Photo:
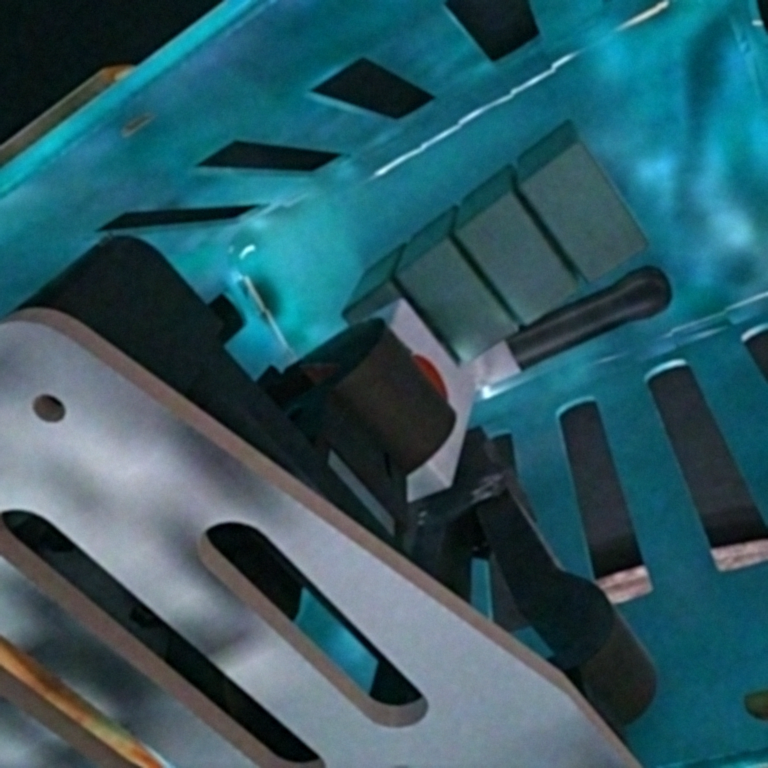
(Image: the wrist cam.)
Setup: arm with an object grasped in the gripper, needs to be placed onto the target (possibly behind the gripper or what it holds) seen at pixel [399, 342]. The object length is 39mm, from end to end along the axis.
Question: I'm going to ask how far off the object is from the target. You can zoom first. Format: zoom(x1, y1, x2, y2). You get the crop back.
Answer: zoom(230, 200, 520, 490)
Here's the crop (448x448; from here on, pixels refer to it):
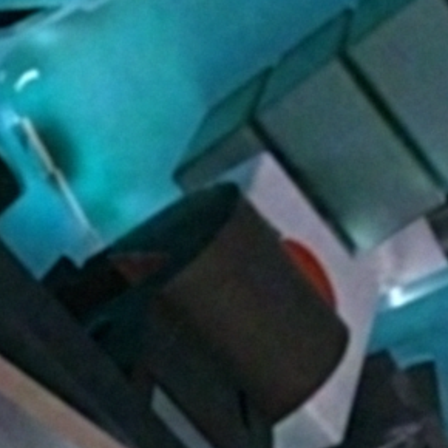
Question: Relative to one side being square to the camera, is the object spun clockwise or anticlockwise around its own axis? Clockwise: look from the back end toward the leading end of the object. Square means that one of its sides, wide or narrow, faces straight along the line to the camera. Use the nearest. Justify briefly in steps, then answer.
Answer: Across its leading end, its midline runs from (222, 173) to (337, 314)
Square to the camera, that would run from (192, 210) to (372, 281)
So it's rolled about 35° clockwise
Answer: clockwise
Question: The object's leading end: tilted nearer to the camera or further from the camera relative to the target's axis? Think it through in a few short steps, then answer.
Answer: If it were straight, the object would be seen about 27° from end-on
It's seen about 37° from end-on
Its back end leans 37 - 27 = 10° further from the camera, so its leading end points nearer to the camera
Answer: nearer
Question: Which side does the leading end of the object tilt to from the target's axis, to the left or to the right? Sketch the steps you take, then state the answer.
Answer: Leading end at (281, 245)
10 mm back along its center line: (269, 278)
If it were straight, that would be at (274, 270)
The difference has a component of 3.0 px to the left
At about 5.74 px/mm, that's 3.0 / 5.74 = 0.5 mm
Its back end leans asin(0.5 / 10) = 3° that way, so its leading end points to the right
Answer: right
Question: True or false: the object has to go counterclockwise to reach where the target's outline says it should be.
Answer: True.
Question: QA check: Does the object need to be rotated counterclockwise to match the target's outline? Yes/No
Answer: Yes
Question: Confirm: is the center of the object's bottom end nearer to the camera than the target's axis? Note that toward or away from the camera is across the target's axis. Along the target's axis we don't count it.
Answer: yes
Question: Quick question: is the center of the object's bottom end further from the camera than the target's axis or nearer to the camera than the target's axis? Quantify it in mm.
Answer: 4.2 mm nearer
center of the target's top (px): (262, 219)
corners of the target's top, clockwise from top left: (166, 178), (243, 121), (357, 260), (279, 310)
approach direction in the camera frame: [0.16, -0.46, 0.87]
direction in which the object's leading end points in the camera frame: [0.25, -0.59, 0.77]
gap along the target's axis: 16.6 mm
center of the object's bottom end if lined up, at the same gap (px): (249, 257)
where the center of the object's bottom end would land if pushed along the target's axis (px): (292, 208)
